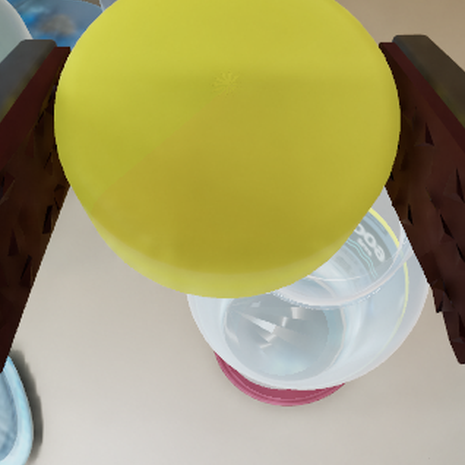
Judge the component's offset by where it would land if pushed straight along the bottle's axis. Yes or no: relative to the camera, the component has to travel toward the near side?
No

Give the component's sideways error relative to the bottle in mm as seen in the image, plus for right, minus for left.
-18.0 mm

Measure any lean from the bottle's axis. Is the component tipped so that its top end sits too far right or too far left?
right

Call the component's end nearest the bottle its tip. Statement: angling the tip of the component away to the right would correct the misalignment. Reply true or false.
true

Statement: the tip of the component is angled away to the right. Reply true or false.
false
